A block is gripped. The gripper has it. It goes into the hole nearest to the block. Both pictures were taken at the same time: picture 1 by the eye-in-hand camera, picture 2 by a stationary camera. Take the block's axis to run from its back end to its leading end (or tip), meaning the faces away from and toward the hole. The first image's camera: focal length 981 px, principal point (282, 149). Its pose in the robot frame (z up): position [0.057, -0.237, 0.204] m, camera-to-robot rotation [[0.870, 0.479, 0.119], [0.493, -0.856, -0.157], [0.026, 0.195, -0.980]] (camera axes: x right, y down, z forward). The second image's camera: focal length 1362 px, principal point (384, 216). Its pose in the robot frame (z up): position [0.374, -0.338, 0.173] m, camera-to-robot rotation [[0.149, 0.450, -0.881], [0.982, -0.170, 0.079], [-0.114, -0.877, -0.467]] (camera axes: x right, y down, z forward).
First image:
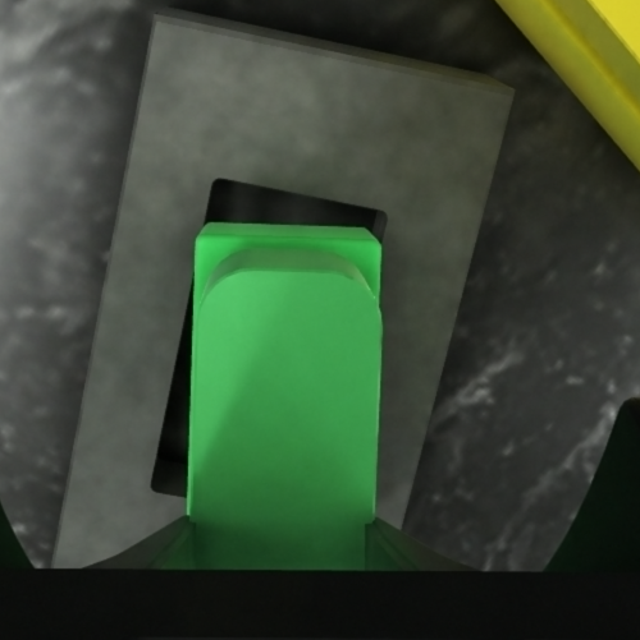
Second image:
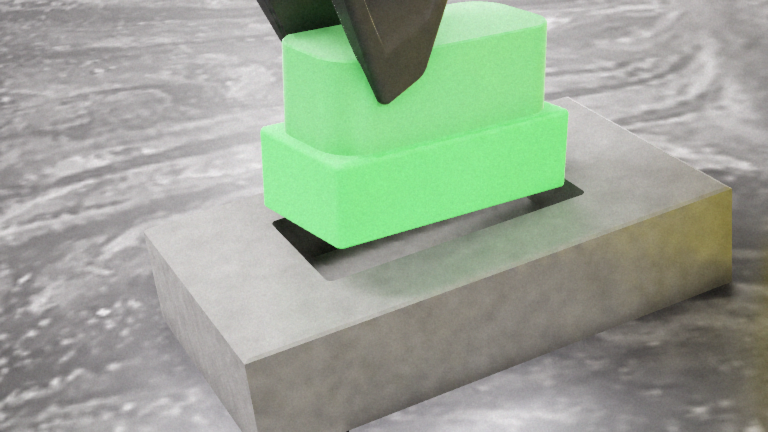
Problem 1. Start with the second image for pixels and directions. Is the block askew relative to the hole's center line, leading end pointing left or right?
Left
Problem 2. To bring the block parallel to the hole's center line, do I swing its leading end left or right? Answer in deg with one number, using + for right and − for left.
6
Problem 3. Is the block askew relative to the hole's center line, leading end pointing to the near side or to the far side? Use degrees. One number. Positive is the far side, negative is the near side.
-6
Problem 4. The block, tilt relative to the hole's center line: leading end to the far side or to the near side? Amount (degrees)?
Near side, 6°
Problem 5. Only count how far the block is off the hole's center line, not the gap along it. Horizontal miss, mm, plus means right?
-2.0 mm
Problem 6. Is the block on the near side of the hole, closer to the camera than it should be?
Yes
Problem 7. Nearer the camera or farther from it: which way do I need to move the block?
Farther from it.
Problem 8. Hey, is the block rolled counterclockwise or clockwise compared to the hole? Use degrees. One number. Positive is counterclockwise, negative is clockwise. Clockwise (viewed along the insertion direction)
10
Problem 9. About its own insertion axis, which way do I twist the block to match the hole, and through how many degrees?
Clockwise, through 10 degrees.
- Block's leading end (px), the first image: (280, 390)
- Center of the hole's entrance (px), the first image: (266, 355)
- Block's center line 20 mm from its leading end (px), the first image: (282, 425)
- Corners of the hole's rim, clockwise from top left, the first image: (213, 176), (389, 211), (314, 520), (148, 491)
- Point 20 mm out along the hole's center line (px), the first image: (267, 401)
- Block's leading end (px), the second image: (416, 194)
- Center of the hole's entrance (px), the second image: (427, 207)
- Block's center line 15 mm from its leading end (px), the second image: (417, 132)
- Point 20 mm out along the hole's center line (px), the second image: (418, 129)
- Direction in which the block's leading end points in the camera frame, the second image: [0.00, 0.93, 0.38]
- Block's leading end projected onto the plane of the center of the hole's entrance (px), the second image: (419, 218)
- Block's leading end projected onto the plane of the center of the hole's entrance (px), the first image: (280, 376)
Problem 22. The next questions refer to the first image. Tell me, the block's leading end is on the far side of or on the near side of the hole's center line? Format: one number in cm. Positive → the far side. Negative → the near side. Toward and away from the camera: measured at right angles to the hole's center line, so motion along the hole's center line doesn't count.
0.46
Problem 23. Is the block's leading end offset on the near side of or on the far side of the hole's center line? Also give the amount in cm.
Far side, 0.46 cm
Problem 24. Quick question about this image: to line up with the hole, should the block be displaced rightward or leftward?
It should be displaced leftward.
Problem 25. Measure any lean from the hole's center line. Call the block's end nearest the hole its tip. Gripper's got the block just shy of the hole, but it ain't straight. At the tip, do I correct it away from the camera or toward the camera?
Toward
